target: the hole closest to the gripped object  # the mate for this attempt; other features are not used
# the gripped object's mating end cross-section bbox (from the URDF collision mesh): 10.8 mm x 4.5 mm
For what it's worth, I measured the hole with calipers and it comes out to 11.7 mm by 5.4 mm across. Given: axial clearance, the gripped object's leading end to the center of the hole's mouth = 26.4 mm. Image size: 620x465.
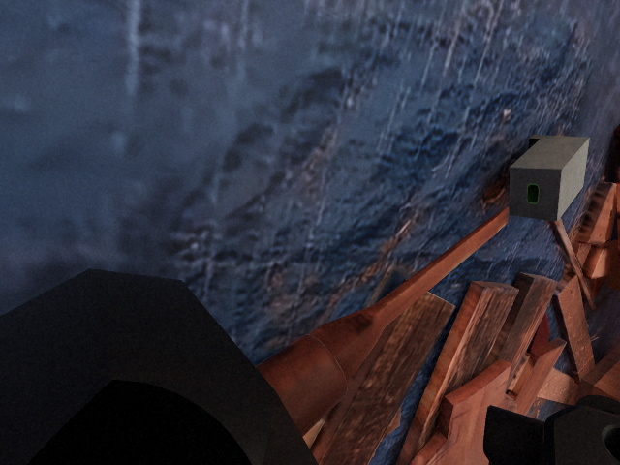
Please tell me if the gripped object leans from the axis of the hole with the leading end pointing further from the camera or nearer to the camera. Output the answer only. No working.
Nearer

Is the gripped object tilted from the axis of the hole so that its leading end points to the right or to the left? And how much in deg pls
Right, 7°

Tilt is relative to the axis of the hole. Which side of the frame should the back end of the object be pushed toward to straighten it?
Right

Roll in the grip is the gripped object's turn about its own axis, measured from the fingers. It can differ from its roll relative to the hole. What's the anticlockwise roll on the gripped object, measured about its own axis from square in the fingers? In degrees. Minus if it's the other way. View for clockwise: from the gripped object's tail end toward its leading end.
0

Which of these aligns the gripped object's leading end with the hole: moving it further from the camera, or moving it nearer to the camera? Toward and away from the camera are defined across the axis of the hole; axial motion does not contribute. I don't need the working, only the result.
Nearer

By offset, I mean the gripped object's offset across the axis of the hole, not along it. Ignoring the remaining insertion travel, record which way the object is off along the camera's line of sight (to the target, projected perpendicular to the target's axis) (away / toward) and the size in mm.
Away, 2.4 mm

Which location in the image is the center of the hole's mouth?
(532, 193)

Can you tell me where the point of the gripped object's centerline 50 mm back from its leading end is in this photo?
(450, 257)

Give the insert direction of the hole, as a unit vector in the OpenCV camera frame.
[0.73, -0.49, 0.48]

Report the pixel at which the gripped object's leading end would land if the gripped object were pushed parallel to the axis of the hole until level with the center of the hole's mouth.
(526, 194)

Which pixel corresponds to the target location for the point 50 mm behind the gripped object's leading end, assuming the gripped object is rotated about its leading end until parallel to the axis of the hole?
(464, 261)
